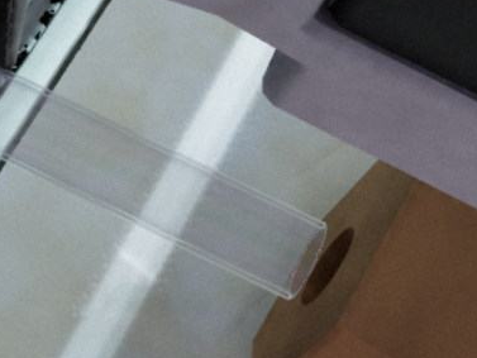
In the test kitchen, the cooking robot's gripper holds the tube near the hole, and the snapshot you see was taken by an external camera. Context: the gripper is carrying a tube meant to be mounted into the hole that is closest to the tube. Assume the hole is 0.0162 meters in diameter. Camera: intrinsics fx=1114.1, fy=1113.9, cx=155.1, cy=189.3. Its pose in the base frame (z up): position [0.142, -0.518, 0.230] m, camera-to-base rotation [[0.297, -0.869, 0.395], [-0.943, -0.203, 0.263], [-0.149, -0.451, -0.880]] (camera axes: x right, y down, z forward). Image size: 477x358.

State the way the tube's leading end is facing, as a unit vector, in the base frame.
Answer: [-0.10, -0.93, -0.35]
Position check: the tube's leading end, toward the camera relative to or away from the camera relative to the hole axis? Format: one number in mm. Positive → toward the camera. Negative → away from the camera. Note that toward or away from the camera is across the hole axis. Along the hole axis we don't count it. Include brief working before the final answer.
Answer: Leading end at (307, 261), hole at (327, 266)
Gap along the axis ≈ 2.9 mm
Pushed straight in, it lands at (320, 270)
Its miss has a component of 3.5 px away from the camera
Scale that way ≈ 1.27 px/mm
Offset = 3.5 / 1.27 = 2.8 mm
Final answer: -2.8
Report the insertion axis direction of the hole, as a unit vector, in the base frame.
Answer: [-0.19, -0.89, -0.42]
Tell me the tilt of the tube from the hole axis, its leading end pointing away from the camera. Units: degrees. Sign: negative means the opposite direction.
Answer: -2
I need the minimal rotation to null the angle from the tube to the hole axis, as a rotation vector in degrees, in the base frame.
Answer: [4, 1, -5]
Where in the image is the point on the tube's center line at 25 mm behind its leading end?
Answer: (180, 200)
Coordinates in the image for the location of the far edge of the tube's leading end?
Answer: (301, 257)
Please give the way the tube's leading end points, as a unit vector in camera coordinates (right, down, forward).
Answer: [0.90, 0.44, 0.03]
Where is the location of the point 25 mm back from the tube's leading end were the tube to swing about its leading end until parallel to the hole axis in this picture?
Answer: (188, 186)
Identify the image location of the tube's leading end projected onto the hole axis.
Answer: (313, 257)
